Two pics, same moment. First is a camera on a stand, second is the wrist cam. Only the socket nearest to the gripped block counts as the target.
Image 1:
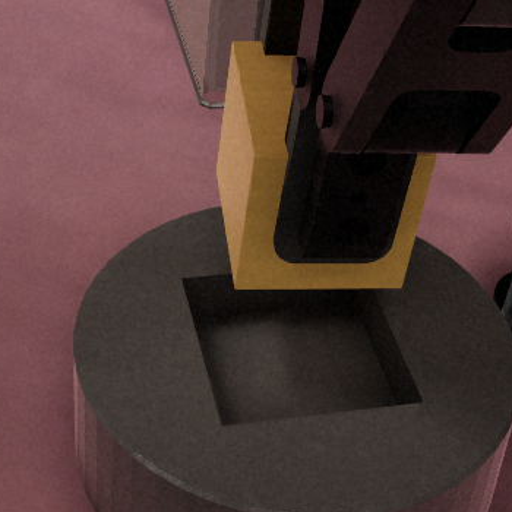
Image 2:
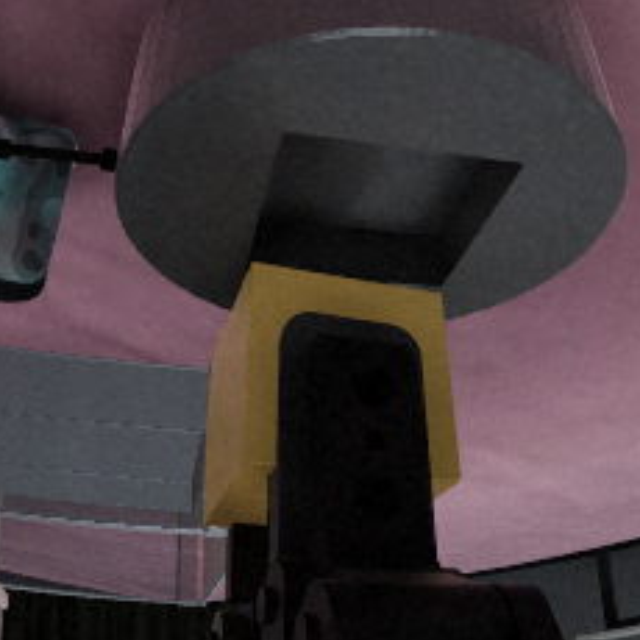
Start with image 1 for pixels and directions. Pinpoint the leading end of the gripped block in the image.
(305, 227)
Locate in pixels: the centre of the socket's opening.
(296, 337)
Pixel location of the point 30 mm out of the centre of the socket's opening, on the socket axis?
(312, 216)
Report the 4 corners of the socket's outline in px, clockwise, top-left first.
(181, 278), (360, 261), (423, 402), (221, 425)
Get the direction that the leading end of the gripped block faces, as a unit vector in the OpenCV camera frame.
[-0.08, 0.75, 0.65]
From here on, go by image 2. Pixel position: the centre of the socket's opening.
(373, 221)
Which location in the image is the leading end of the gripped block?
(318, 328)
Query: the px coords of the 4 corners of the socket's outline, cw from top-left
(282, 131), (525, 163), (441, 286), (245, 269)
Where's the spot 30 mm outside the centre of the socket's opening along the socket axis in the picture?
(384, 389)
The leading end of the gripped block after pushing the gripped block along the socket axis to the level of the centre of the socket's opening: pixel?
(317, 273)
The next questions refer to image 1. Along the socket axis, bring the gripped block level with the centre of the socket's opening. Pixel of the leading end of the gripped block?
(299, 269)
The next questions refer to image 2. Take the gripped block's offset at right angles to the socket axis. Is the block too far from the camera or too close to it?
Too far from the camera, by 17.0 mm.
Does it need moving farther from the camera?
No.
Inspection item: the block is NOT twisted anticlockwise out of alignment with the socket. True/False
True
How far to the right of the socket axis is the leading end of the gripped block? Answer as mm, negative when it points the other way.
-10.2
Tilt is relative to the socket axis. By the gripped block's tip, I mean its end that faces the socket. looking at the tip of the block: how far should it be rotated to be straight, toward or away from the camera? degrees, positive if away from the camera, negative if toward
-4.2°
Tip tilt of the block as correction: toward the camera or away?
As correction, the tip should be tilted 4.2° toward the camera.
